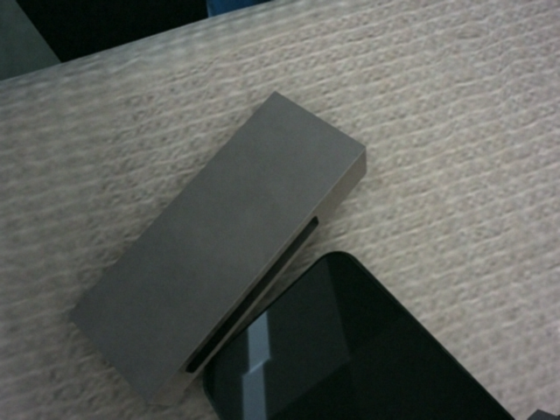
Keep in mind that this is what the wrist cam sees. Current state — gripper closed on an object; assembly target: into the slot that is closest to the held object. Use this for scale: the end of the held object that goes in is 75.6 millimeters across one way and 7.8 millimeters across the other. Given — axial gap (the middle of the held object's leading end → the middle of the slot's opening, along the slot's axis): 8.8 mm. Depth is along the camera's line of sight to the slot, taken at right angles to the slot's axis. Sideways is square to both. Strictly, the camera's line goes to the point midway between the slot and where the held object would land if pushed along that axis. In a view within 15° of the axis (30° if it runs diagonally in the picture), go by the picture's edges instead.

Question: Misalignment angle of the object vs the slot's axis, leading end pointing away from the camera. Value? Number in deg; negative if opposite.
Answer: 10.9

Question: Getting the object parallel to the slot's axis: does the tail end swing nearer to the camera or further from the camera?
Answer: Further

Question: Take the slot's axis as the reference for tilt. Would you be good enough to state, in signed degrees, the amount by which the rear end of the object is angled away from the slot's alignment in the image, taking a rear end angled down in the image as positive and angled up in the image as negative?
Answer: +10.9°

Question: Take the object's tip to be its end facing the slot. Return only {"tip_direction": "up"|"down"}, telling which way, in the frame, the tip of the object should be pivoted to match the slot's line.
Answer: {"tip_direction": "down"}

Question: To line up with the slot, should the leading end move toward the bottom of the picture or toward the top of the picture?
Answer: Up

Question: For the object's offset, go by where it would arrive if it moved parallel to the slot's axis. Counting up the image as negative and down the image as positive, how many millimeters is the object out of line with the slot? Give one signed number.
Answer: +1.4 mm

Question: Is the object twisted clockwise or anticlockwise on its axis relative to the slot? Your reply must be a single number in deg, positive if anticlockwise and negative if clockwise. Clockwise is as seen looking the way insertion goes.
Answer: 6.1

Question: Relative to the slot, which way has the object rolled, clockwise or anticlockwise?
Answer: Anticlockwise

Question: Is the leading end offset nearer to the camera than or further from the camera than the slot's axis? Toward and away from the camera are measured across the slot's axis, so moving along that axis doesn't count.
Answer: Nearer

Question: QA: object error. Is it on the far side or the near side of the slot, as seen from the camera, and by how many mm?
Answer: Near side, 1.8 mm
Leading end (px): [268, 308]
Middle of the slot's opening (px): [255, 292]
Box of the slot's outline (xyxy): [183, 213, 319, 373]
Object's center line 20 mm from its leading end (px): [298, 347]
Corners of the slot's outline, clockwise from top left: [316, 213], [319, 223], [193, 373], [183, 371]
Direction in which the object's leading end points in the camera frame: [-0.56, -0.60, 0.57]
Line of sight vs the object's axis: 62.8 degrees
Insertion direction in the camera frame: [-0.74, -0.55, 0.39]
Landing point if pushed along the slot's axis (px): [252, 294]
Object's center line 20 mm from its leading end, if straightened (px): [307, 342]
